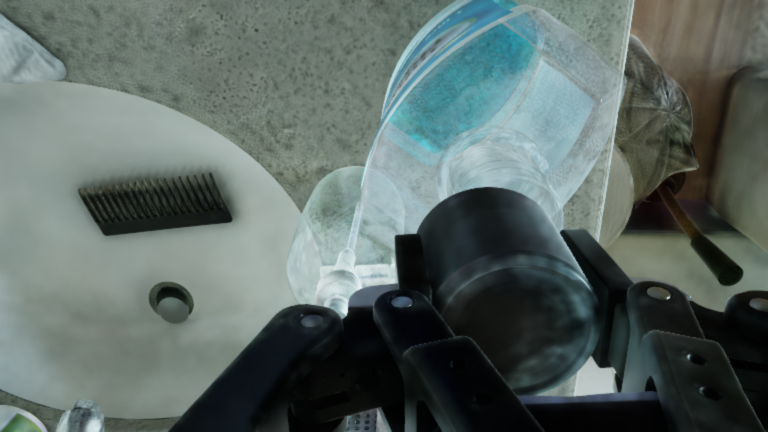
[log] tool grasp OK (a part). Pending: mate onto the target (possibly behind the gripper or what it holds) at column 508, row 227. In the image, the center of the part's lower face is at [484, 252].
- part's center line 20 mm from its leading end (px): [497, 285]
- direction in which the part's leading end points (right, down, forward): [-0.01, -0.38, 0.92]
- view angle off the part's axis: 28°
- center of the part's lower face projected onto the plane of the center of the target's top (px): [480, 231]

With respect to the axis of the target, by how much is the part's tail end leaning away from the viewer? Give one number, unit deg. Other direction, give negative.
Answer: 0

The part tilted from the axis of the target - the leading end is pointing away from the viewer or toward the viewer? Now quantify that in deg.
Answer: 0°

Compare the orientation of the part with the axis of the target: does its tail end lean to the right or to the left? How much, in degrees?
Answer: 4° right
